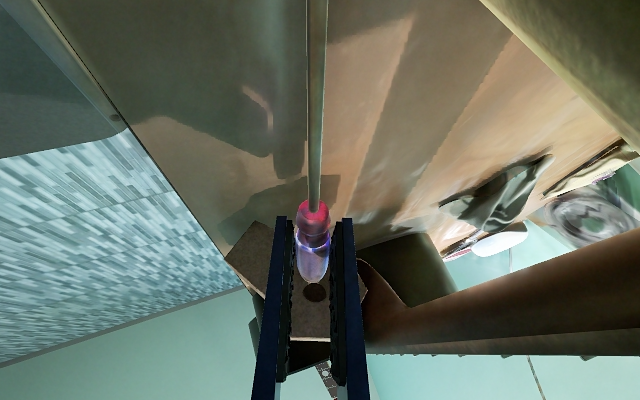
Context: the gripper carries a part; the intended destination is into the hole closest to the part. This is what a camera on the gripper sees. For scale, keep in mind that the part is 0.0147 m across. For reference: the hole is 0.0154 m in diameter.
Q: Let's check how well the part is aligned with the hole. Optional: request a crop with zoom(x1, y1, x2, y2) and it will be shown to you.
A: zoom(260, 210, 370, 320)
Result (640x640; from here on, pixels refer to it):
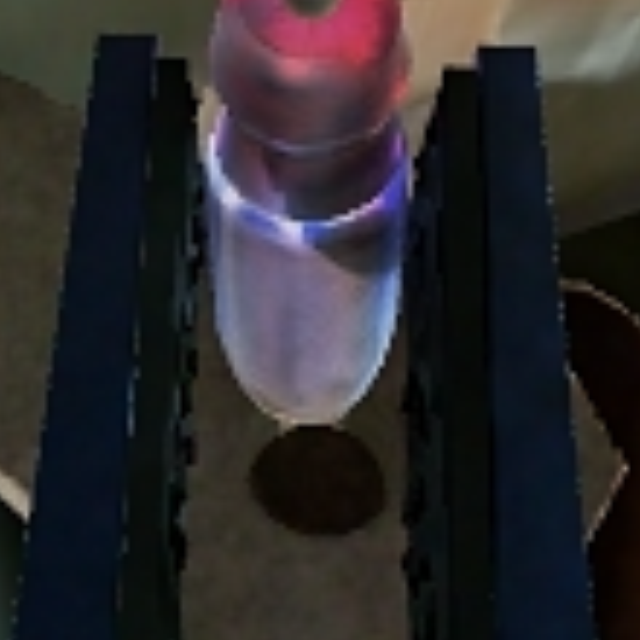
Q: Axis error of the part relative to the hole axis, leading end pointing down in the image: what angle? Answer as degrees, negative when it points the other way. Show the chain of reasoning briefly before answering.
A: Leading end at (305, 359)
50 mm back along its center line: (310, 57)
If it were straight, that would be at (327, 158)
The difference has a component of 104.0 px up in the image
At about 15.0 px/mm, that's 104.0 / 15.0 = 6.9 mm
Its back end leans asin(6.9 / 50) = 8° that way, so its leading end points down in the image
=> 8
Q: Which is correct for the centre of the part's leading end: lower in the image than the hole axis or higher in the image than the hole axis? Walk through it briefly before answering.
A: Leading end at (305, 359), hole at (323, 453)
Gap along the axis ≈ 18.6 mm
Pushed straight in, it lands at (300, 406)
Its miss has a component of 46.7 px up in the image
Scale that way ≈ 10.57 px/mm
Offset = 46.7 / 10.57 = 4.4 mm
=> higher
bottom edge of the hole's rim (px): (323, 538)
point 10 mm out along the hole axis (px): (327, 431)
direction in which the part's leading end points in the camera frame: [-0.03, 0.58, 0.81]
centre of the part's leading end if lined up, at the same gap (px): (331, 411)
